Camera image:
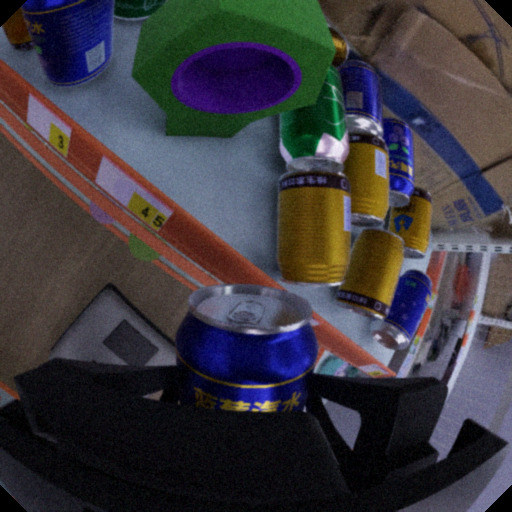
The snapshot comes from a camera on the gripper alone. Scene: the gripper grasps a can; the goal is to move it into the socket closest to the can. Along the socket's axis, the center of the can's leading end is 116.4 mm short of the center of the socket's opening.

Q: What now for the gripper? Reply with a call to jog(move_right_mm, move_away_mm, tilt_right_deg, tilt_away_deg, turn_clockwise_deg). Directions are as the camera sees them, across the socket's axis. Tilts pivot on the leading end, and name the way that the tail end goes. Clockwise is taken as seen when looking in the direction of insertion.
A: jog(1.4, 22.4, 10, -2, 0)
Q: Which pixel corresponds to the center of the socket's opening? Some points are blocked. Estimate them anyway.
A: (236, 85)
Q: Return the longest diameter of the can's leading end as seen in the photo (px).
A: 126 px
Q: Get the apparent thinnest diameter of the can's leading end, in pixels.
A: 43 px
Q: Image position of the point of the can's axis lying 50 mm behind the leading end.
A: (242, 388)
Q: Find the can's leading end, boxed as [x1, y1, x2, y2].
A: [187, 283, 313, 327]
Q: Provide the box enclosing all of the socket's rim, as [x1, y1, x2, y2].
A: [178, 47, 294, 111]
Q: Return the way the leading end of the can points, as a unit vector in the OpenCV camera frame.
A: [0.09, -0.99, -0.14]
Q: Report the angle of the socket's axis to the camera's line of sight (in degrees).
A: 55 degrees
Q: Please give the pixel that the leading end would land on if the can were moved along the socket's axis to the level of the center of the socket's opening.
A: (232, 61)
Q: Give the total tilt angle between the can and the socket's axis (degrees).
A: 10 degrees
